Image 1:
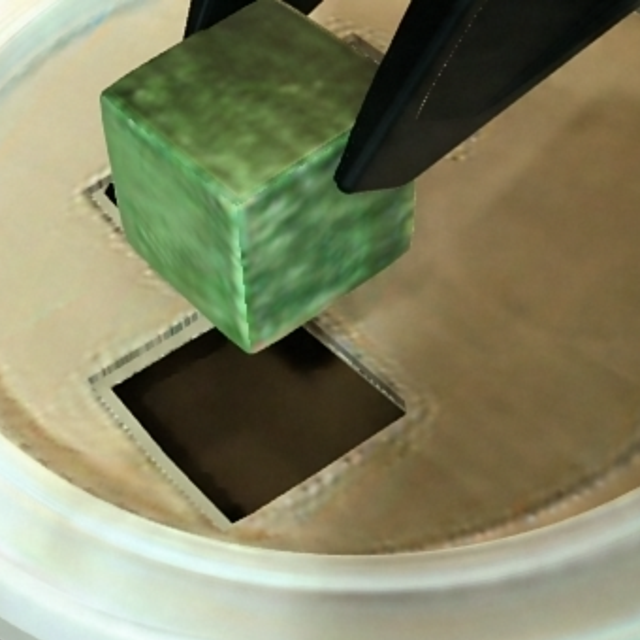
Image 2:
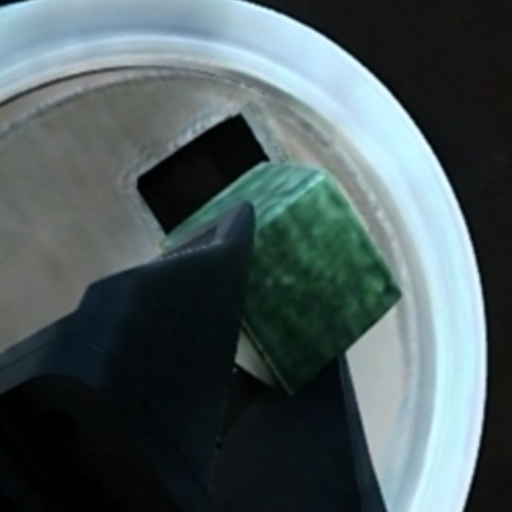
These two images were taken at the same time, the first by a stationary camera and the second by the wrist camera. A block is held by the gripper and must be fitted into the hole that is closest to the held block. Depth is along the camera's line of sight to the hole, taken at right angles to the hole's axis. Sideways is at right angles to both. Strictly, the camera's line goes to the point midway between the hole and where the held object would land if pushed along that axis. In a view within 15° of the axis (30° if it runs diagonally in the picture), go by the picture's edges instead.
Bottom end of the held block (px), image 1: (265, 248)
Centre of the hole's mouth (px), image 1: (243, 395)
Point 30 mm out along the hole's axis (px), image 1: (225, 257)
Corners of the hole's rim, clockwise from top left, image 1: (82, 382), (258, 272), (414, 408), (225, 536)
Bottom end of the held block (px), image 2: (246, 257)
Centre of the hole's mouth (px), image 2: (231, 203)
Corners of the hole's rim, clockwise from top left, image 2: (131, 181), (248, 98), (322, 223), (212, 312)
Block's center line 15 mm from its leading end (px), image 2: (276, 269)
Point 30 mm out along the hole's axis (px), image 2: (287, 219)
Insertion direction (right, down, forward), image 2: [-0.39, 0.07, 0.92]
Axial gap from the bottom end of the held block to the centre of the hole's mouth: 22 mm
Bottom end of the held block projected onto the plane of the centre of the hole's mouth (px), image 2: (208, 241)
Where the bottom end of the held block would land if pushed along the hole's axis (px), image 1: (275, 348)

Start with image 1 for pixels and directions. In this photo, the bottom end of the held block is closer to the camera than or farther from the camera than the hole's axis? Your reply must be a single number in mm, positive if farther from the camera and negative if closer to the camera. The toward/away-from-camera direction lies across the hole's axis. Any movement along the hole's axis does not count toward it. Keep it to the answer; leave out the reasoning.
9

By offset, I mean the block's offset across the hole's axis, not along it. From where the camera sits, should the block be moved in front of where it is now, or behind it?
in front

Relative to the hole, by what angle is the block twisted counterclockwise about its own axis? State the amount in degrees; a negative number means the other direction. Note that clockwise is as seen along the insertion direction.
1

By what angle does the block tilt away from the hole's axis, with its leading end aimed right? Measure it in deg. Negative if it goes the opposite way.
-1
